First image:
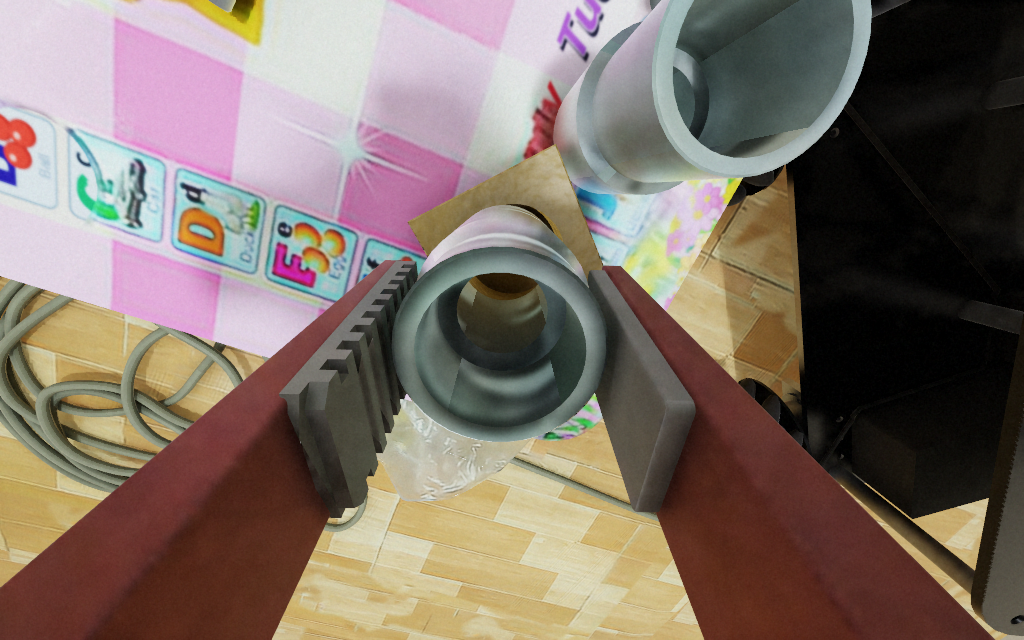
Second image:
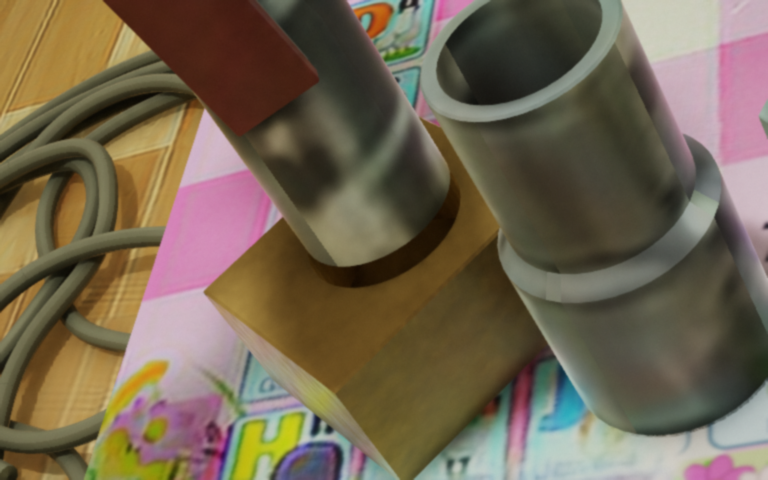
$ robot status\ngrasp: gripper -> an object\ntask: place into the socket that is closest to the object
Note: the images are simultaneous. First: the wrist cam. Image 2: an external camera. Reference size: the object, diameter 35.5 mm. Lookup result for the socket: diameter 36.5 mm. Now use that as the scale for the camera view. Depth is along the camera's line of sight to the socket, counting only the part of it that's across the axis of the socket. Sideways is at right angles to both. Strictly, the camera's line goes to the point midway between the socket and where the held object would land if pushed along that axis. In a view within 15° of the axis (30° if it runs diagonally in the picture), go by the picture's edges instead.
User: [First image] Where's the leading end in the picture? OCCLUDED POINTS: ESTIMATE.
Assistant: (504, 259)
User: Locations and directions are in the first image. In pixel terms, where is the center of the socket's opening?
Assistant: (513, 258)
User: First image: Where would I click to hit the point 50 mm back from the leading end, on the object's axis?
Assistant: (502, 305)
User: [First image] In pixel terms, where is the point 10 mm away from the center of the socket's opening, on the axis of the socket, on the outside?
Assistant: (515, 264)
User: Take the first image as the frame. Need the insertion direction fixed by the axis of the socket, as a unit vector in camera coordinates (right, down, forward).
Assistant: [-0.05, -0.35, 0.94]
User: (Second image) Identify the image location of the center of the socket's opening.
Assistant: (382, 222)
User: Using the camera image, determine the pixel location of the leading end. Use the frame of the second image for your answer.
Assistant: (375, 204)
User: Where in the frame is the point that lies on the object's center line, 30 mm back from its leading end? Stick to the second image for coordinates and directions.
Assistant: (309, 105)
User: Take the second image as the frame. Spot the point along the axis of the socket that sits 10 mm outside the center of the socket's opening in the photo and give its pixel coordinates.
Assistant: (362, 191)
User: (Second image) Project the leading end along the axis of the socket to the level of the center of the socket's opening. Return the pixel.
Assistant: (380, 212)
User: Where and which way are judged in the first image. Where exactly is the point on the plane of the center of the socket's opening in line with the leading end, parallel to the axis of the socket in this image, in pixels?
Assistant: (504, 258)
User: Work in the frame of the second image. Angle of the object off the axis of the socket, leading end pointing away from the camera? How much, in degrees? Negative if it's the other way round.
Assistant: -2
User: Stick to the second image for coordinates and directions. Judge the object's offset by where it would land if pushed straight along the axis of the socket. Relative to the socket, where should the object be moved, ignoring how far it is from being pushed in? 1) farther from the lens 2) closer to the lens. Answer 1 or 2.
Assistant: 2
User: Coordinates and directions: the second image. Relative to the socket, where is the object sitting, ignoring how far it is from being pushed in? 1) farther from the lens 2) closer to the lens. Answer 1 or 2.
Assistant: 1
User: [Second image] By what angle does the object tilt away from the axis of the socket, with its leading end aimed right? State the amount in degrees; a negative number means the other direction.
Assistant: 0
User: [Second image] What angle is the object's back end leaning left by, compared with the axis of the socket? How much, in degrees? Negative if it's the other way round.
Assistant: 0
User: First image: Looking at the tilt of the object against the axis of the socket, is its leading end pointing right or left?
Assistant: Right
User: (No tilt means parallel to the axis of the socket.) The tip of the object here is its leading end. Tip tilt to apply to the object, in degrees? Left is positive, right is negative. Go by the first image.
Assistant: +2°
